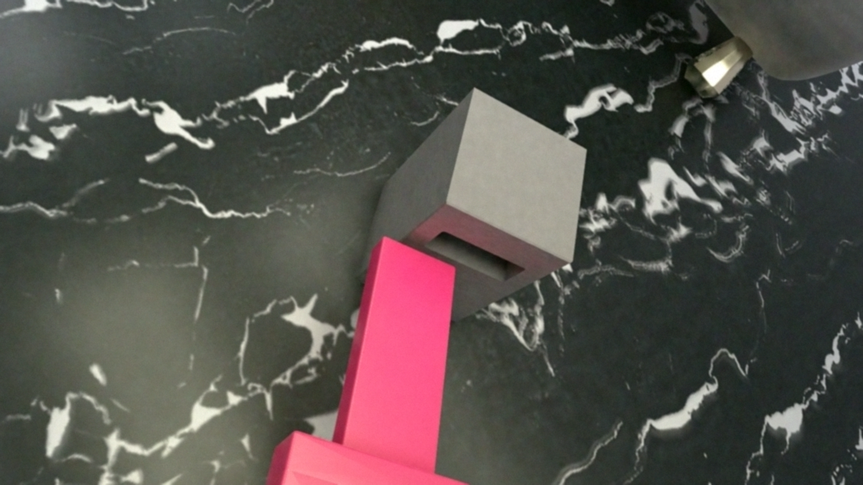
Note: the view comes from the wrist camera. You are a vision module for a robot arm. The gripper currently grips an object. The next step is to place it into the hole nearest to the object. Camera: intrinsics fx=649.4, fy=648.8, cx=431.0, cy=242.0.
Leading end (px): x=414, y=258
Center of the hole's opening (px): x=474, y=257
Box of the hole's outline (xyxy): [423, 230, 526, 282]
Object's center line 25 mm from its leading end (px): x=403, y=328
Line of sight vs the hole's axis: 62°
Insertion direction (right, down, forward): [0.21, -0.85, 0.48]
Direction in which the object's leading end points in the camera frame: [0.11, -0.77, 0.63]
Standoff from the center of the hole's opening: 5 mm
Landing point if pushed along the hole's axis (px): x=417, y=244
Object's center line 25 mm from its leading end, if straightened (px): x=394, y=333

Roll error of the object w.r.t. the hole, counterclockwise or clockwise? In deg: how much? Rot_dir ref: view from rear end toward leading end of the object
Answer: 1° clockwise

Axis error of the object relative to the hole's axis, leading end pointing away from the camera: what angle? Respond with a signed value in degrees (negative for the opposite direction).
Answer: 10

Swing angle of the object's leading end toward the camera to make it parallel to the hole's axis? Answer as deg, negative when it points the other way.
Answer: 10

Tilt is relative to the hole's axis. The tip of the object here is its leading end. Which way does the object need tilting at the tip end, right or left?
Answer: Right
